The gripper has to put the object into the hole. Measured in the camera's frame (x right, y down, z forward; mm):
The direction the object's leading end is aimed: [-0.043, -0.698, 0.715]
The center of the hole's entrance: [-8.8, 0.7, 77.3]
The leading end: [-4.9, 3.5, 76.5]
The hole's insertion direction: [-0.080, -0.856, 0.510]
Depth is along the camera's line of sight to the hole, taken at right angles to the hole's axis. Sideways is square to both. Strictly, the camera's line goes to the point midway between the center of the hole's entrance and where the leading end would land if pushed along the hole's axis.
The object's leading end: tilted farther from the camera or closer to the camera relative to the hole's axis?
Farther
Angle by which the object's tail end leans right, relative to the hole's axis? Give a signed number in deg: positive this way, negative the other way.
-3
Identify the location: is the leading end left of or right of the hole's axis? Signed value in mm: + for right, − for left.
3.7
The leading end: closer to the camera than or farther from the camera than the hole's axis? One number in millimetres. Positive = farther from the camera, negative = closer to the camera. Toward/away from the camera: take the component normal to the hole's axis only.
0.5
